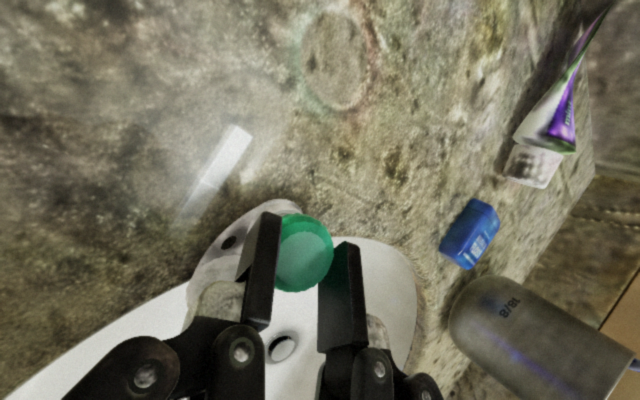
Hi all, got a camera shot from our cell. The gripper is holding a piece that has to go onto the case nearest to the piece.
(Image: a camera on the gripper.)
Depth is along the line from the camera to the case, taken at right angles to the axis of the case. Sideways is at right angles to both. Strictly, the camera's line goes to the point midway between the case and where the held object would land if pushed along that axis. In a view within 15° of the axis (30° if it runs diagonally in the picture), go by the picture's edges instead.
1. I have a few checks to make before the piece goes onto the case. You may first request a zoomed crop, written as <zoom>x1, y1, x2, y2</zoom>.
<zoom>230, 180, 370, 320</zoom>
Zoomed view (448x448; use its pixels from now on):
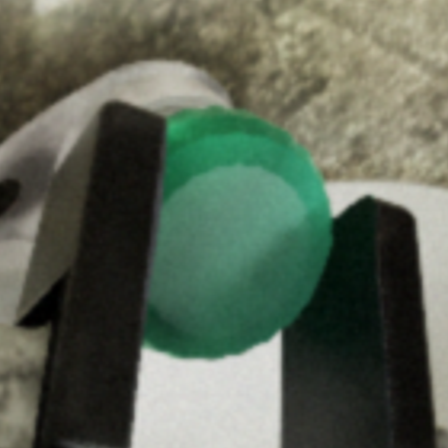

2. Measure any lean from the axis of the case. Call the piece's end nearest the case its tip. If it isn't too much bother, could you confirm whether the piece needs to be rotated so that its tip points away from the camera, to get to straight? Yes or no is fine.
No

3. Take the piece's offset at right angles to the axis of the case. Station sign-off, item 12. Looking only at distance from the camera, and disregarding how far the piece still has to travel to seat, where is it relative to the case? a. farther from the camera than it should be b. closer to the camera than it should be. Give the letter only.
a

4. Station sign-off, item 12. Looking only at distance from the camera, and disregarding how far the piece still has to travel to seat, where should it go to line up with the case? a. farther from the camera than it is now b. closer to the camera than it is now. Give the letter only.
b

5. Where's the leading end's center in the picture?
[203, 224]

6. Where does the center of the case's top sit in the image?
[170, 186]

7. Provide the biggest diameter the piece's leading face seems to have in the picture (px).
250

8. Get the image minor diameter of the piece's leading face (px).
219

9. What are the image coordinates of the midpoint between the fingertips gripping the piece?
[234, 188]

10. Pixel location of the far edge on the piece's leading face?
[272, 301]

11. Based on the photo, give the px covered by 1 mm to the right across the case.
7.6

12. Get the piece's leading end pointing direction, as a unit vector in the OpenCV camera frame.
[-0.40, -0.16, 0.90]

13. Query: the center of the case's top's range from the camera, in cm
11.9 cm

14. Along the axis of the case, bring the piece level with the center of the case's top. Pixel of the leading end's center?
[181, 199]
